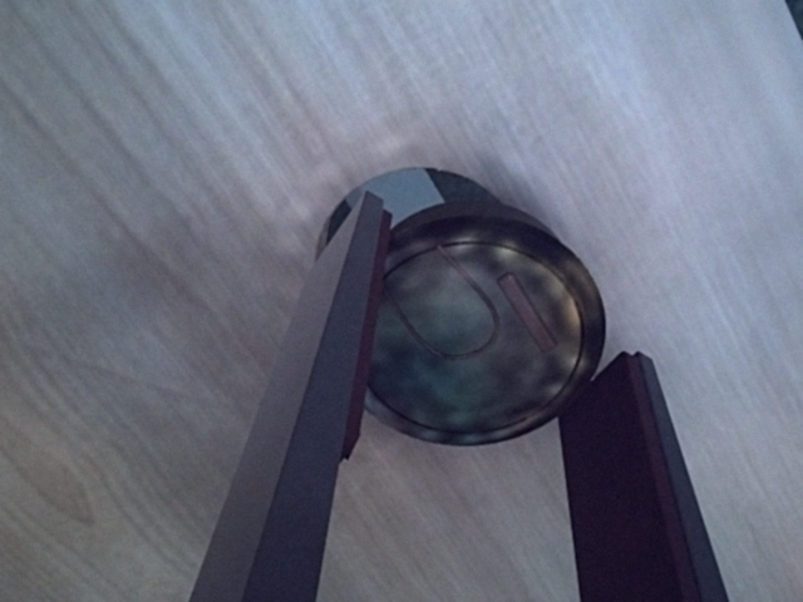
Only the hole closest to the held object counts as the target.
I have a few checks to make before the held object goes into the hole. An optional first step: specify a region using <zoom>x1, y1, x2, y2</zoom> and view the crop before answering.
<zoom>230, 30, 710, 510</zoom>
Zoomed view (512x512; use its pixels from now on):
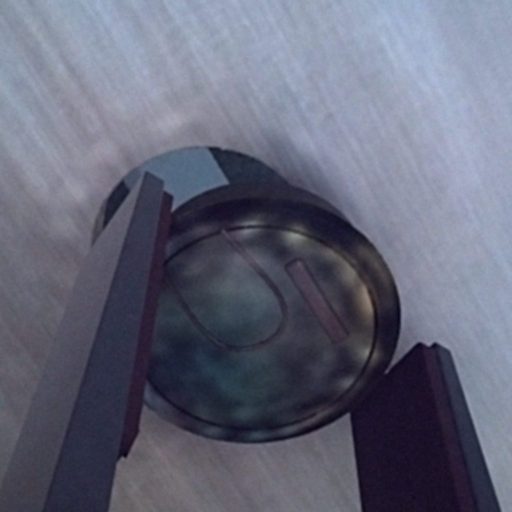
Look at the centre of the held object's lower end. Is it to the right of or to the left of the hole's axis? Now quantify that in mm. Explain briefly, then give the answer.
Leading end at [253, 287], hole at [203, 258]
Gap along the axis ≈ 15.3 mm
Pushed straight in, it lands at [253, 257]
Its miss has a component of 49.0 px to the right
Scale that way ≈ 5.09 px/mm
Offset = 49.0 / 5.09 = 9.6 mm
Answer: 9.6 mm right
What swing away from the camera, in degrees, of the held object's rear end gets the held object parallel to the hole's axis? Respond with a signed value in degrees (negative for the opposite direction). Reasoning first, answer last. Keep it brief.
Leading end at [253, 287]
10 mm back along its center line: [256, 316]
If it were straight, that would be at [253, 310]
The difference has a component of 6.5 px further from the camera
At about 5.3 px/mm, that's 6.5 / 5.3 = 1.2 mm
Its rear end leans asin(1.2 / 10) = 7° that way, so its leading end points nearer to the camera
Answer: -7
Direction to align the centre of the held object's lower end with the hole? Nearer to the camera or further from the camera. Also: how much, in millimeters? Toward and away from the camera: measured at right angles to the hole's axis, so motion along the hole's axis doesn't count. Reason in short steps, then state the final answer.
Leading end at [253, 287], hole at [203, 258]
Gap along the axis ≈ 15.3 mm
Pushed straight in, it lands at [253, 257]
Its miss has a component of 4.7 px nearer to the camera
Scale that way ≈ 4.74 px/mm
Offset = 4.7 / 4.74 = 1.0 mm
Answer: 1.0 mm further
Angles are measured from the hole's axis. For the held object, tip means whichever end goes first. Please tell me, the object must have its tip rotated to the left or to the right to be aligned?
To the right.
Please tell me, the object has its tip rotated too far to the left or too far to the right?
Too far to the left.
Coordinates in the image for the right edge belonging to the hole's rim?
[318, 265]
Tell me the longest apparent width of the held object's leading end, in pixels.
235
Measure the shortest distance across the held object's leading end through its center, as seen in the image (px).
201
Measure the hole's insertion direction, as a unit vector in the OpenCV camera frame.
[0.07, -0.39, 0.92]
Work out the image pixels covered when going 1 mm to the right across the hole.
5.1
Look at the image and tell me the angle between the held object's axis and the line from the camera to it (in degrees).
31
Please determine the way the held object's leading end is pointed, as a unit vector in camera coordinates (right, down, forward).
[0.01, -0.51, 0.86]
